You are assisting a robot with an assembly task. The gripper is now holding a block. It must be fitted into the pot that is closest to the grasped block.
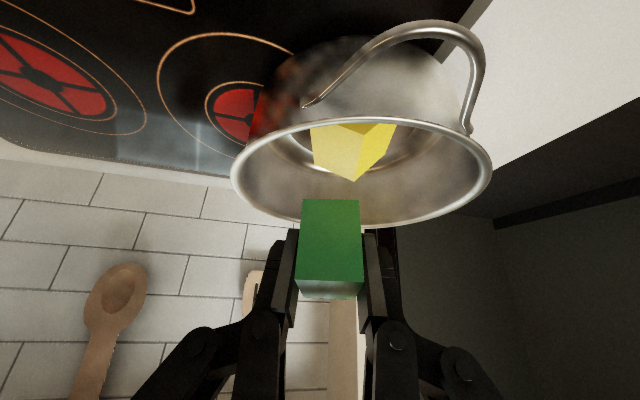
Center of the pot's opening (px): [351, 199]
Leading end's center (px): [330, 218]
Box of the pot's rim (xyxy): [237, 124, 483, 228]
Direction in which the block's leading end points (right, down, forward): [0.05, -0.83, 0.55]
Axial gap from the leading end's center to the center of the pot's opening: 9 mm
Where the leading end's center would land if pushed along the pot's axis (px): [331, 202]
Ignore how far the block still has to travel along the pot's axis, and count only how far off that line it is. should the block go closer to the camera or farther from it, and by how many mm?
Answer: closer to the camera, 4 mm
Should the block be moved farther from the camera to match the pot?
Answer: No
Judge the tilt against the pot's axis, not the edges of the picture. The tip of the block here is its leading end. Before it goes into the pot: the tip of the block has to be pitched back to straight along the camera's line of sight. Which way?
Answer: Toward the lens
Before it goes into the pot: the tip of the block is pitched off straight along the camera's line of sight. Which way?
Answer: Away from the lens
